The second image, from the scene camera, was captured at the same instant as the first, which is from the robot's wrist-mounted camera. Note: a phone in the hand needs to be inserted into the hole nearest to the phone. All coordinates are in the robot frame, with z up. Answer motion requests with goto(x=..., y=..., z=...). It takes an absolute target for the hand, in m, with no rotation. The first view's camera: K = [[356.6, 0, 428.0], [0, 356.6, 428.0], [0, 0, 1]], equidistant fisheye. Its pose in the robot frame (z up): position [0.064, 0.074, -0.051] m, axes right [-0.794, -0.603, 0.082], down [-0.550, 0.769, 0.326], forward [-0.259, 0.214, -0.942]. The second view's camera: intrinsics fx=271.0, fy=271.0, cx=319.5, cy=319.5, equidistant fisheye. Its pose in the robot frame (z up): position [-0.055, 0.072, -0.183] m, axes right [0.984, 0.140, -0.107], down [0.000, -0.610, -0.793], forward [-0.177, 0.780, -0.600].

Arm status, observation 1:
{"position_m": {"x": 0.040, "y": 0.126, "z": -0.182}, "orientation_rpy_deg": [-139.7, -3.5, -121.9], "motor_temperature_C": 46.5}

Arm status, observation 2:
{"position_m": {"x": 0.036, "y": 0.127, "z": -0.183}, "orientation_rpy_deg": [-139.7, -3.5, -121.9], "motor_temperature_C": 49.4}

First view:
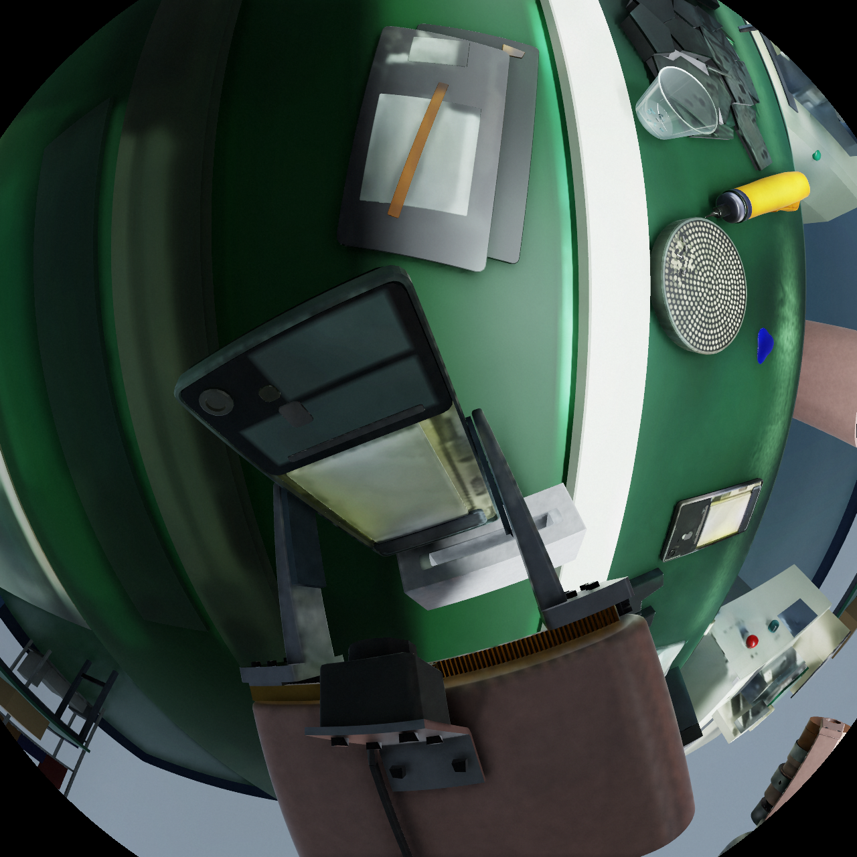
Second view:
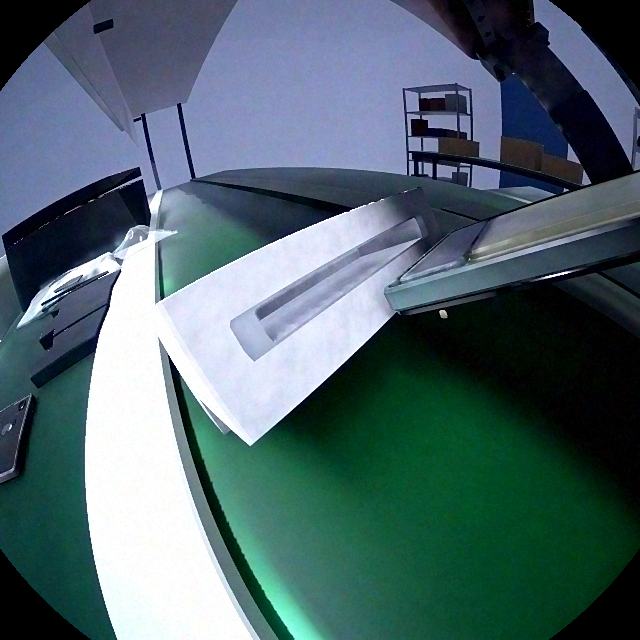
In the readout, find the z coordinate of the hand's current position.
-0.183 m

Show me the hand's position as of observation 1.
{"x": 0.040, "y": 0.126, "z": -0.182}
